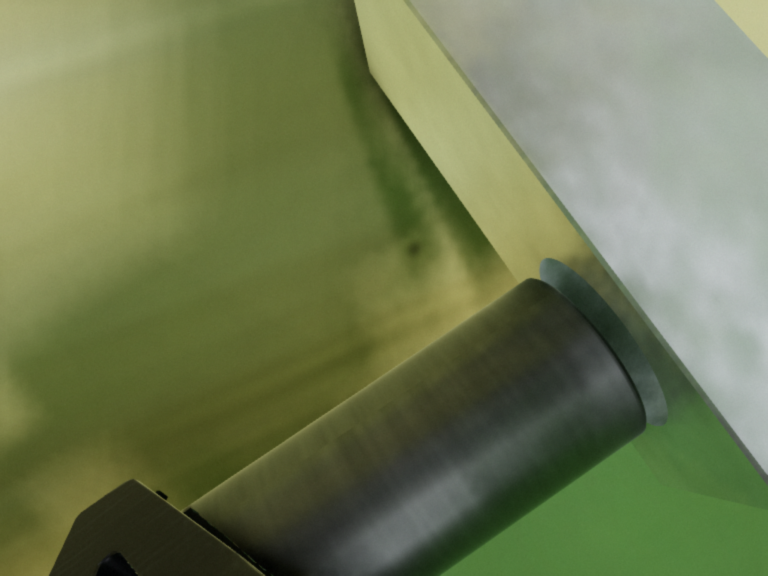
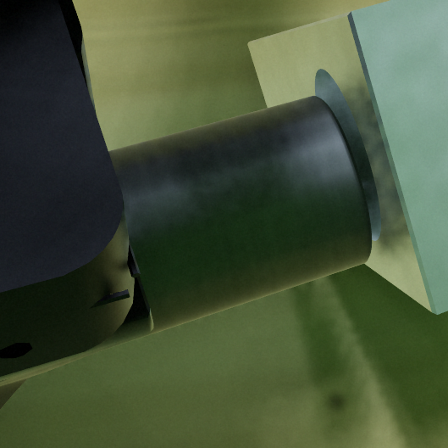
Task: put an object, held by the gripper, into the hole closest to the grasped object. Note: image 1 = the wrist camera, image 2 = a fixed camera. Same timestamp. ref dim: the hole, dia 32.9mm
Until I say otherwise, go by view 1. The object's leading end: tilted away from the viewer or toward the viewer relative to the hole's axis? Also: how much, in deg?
2 degrees away
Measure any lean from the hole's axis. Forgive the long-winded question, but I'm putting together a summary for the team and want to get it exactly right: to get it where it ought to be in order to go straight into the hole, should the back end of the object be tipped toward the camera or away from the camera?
Away
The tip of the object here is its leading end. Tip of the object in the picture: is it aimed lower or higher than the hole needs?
higher
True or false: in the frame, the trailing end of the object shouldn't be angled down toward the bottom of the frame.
True
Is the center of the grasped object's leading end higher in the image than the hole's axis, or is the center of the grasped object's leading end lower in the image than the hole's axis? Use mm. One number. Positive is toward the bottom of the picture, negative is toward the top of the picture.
0.3
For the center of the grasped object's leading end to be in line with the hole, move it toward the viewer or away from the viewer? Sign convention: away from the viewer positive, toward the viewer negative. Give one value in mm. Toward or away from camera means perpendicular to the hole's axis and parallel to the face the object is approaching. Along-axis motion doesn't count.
-3.7
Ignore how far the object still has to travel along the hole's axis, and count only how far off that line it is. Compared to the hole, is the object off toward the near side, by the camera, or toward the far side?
Toward the far side, 3.7 mm.
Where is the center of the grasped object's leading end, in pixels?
[582, 353]
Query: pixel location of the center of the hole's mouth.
[598, 341]
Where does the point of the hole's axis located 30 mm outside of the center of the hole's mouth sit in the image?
[447, 437]
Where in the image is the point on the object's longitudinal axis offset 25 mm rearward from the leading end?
[463, 435]
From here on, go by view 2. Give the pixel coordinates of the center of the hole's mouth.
[346, 156]
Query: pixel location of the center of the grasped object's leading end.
[340, 179]
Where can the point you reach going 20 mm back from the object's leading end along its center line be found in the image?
[234, 211]
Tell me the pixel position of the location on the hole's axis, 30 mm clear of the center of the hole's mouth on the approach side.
[187, 207]
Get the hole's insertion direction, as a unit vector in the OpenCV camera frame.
[0.91, -0.32, 0.26]
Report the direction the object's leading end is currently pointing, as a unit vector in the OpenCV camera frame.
[0.91, -0.30, 0.29]
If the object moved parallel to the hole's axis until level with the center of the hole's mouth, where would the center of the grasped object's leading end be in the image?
[352, 175]
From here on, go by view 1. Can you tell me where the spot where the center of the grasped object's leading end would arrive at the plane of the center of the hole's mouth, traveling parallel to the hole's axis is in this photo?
[594, 345]
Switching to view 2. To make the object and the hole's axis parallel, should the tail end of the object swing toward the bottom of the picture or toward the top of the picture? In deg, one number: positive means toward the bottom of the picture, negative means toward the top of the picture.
1
